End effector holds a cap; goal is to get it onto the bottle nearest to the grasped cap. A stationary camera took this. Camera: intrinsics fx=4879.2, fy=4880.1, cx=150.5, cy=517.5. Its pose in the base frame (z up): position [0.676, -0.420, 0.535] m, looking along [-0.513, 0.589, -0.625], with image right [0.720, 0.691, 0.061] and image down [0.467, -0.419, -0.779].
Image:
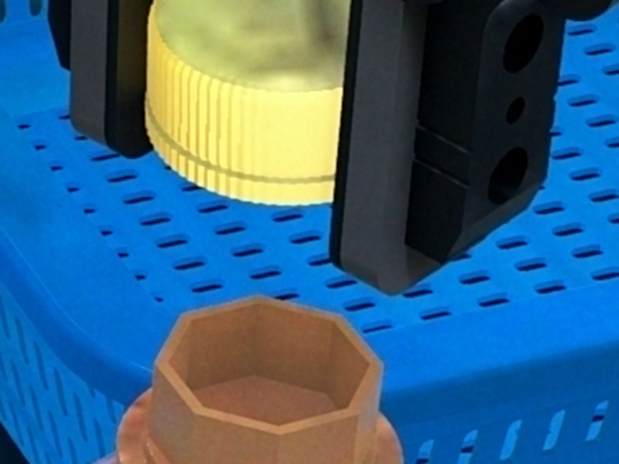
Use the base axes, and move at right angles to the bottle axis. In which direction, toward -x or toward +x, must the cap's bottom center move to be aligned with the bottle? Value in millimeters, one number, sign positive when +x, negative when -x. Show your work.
Move to the right ≈ 0.2 mm, along [0.77, 0.64, 0.00]
Move away from the viewer ≈ -0.1 mm, along [-0.64, 0.77, 0.00]
x: 0.2 × 0.77 + -0.1 × -0.64 = 0.2 mm
Final answer: 0.2

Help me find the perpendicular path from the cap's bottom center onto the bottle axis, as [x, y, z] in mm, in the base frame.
[0.2, 0.1, 0.0]

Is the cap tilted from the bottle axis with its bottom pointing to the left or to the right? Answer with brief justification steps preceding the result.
Bottom at (290, 119)
10 mm back along its center line: (290, 41)
If it were straight, that would be at (297, 39)
The difference has a component of 7.0 px to the left
At about 9.64 px/mm, that's 7.0 / 9.64 = 0.7 mm
Its upper end leans asin(0.7 / 10) = 4° that way, so its bottom points to the right
Final answer: Right

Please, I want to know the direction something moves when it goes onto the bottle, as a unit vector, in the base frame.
[0.00, 0.00, -1.00]

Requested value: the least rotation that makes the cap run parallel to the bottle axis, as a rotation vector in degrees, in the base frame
[-4, 2, 0]

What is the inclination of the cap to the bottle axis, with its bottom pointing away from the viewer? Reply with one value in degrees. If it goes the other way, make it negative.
2
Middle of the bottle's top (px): (269, 362)
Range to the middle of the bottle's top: 53.3 cm
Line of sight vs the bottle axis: 53°
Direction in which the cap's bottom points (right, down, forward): [0.01, 0.76, 0.65]
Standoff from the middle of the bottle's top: 31.9 mm
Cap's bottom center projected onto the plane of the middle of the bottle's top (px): (267, 362)
